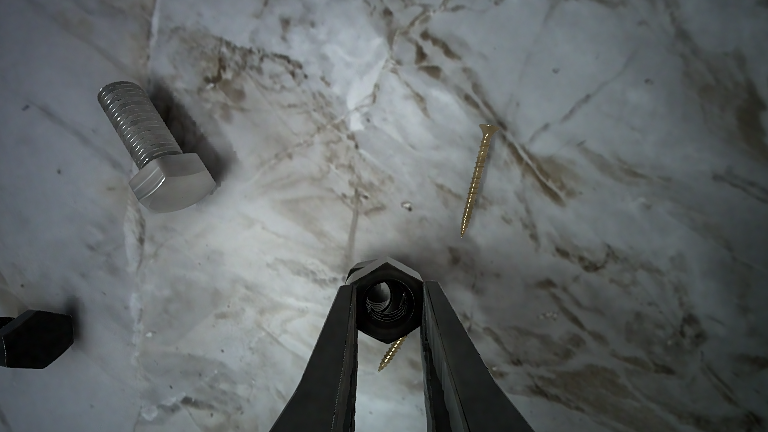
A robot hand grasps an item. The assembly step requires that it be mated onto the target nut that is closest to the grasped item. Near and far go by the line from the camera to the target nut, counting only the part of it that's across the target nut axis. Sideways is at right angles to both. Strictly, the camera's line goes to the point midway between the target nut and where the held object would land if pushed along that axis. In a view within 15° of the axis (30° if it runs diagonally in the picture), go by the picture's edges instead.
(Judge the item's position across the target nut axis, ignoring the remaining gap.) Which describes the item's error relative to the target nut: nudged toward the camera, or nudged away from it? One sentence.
It's nudged toward the camera.

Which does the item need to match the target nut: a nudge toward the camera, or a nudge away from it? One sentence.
It needs a nudge away from the camera.

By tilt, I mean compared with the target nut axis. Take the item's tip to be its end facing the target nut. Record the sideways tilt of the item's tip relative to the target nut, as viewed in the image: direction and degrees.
Left, 9°

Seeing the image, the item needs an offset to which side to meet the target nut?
The left

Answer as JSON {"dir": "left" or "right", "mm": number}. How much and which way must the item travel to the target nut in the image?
{"dir": "left", "mm": 3.6}

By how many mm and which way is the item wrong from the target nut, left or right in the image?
3.6 mm right
